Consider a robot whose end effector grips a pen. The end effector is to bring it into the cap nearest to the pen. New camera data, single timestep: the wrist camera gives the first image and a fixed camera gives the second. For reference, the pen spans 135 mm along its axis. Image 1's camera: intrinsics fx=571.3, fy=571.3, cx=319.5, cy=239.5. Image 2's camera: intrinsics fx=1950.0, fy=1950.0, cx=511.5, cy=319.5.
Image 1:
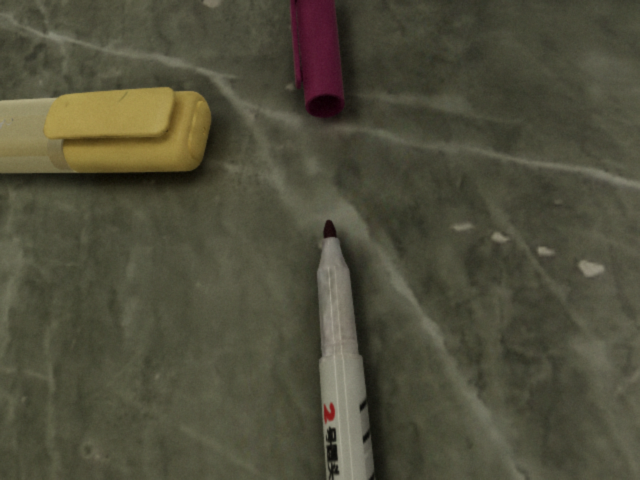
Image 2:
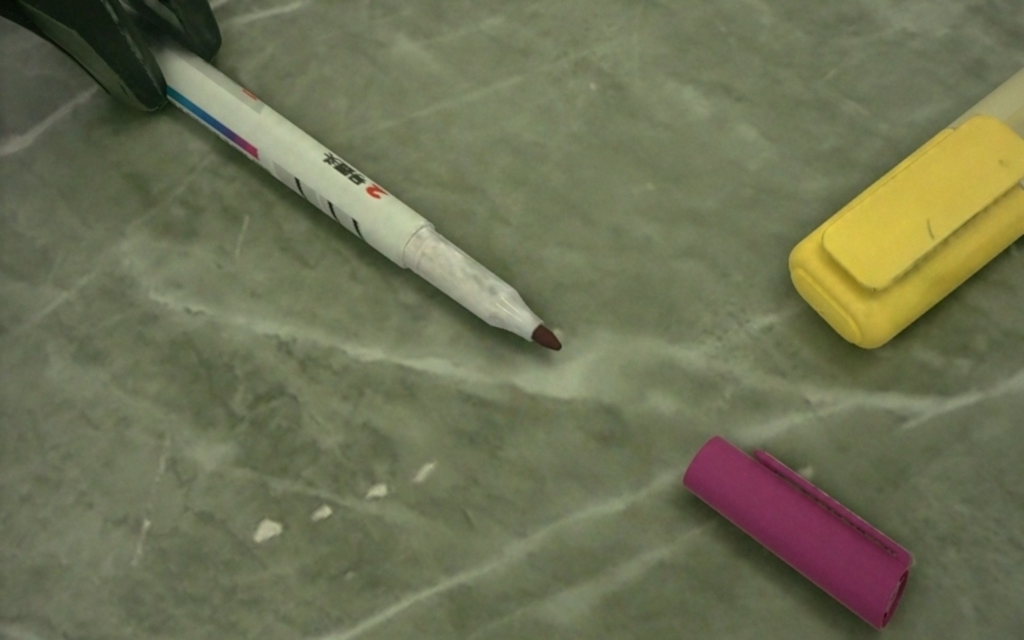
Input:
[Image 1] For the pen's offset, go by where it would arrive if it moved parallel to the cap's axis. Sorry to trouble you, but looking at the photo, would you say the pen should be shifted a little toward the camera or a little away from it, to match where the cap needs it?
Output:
toward
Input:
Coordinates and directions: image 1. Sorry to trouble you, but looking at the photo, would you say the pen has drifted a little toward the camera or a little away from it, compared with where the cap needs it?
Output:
away
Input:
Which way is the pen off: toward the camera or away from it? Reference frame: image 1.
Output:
Away from the camera, 1.7 mm.
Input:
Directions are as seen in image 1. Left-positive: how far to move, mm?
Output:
-1.8 mm
